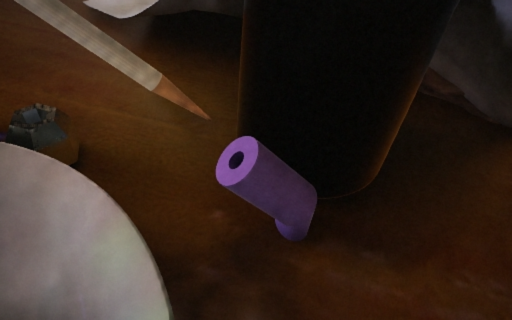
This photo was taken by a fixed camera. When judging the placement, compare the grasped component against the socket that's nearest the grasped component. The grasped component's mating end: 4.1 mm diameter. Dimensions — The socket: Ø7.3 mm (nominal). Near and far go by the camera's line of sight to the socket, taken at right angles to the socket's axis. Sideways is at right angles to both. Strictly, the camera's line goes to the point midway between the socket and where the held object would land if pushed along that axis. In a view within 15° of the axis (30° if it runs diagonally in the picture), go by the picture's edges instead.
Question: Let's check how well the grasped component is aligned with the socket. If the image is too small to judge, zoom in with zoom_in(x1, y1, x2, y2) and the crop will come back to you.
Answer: zoom_in(110, 30, 310, 230)
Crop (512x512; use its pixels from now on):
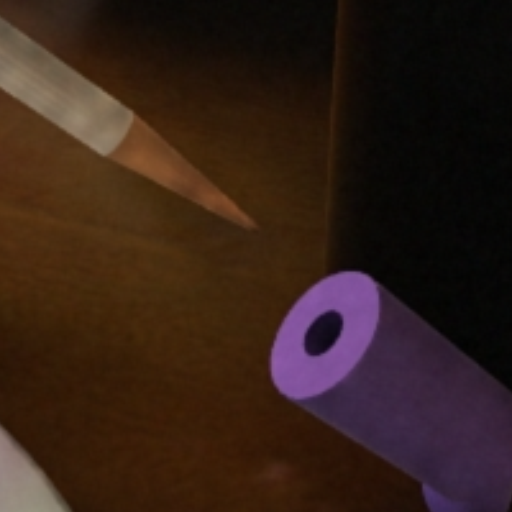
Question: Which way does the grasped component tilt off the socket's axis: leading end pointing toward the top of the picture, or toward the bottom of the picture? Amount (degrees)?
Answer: Up, 3°
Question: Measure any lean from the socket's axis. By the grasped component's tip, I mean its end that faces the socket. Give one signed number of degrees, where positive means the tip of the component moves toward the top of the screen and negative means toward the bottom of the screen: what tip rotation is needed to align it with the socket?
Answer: -3
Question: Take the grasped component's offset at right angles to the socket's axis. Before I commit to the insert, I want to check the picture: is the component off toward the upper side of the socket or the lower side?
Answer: It's off toward the upper side in the picture.
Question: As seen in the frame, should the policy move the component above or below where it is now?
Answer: Below
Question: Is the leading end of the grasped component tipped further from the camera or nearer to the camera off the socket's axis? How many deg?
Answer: Nearer, 3°
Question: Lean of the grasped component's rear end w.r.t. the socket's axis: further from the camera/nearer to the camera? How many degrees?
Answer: Further, 3°
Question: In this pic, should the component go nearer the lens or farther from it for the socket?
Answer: Farther
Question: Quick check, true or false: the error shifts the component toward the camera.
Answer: True
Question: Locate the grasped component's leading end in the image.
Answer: (259, 231)
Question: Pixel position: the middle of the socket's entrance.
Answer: (323, 333)
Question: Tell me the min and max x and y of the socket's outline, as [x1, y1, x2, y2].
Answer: [303, 310, 343, 356]
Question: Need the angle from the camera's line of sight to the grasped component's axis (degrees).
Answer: 64°
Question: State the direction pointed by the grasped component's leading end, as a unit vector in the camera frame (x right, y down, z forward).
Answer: [0.68, 0.45, 0.58]
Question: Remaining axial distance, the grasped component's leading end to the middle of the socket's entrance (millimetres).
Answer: 19.6 mm
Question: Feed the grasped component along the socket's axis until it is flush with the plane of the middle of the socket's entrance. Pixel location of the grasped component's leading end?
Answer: (360, 309)
